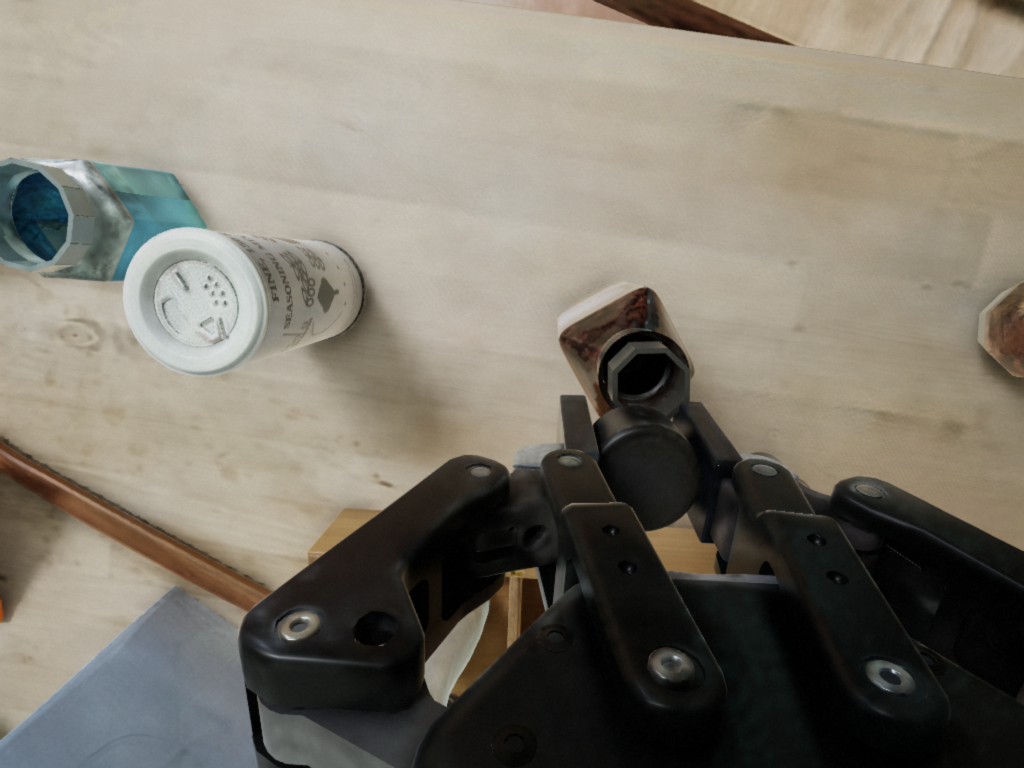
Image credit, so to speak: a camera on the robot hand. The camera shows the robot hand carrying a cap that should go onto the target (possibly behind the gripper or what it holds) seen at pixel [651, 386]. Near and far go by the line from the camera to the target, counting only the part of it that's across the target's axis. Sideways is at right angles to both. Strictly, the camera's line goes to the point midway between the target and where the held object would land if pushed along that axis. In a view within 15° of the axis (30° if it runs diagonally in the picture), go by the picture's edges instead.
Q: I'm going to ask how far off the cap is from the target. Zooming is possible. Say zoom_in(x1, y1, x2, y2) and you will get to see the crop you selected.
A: zoom_in(420, 310, 770, 660)
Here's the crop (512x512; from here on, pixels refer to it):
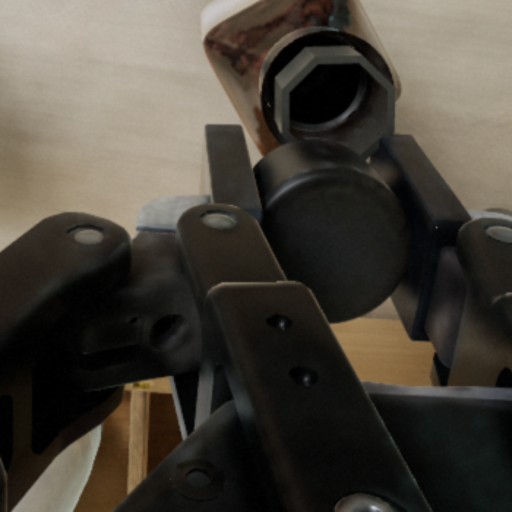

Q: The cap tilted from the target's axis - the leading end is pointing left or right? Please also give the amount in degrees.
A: 1 degree left

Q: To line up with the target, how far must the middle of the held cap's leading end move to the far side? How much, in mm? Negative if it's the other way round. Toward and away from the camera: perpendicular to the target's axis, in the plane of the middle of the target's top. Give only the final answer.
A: -11.7

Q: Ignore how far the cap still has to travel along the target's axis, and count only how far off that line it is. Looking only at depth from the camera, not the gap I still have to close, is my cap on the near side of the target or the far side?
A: It's on the far side.

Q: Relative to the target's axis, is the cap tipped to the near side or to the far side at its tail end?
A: Far side

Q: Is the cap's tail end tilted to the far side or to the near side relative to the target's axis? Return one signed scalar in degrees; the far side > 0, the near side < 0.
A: 4

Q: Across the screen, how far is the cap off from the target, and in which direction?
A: 13.5 mm to the left

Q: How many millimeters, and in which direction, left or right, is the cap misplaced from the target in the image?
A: 13.5 mm, left

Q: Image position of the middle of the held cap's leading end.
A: x=310, y=209

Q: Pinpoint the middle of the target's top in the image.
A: x=338, y=111

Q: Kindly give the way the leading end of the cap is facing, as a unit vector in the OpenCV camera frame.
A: [0.01, -0.25, 0.97]

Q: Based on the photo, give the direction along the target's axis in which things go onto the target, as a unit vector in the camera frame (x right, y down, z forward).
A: [0.06, -0.19, 0.98]

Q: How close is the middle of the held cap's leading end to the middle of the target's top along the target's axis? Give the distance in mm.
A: Unclear from nearly end-on: probably 0 to 9 mm. A side view would help.

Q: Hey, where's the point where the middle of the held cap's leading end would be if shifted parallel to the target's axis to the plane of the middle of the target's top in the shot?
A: x=305, y=199

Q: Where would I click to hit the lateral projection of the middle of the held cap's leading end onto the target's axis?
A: x=344, y=117
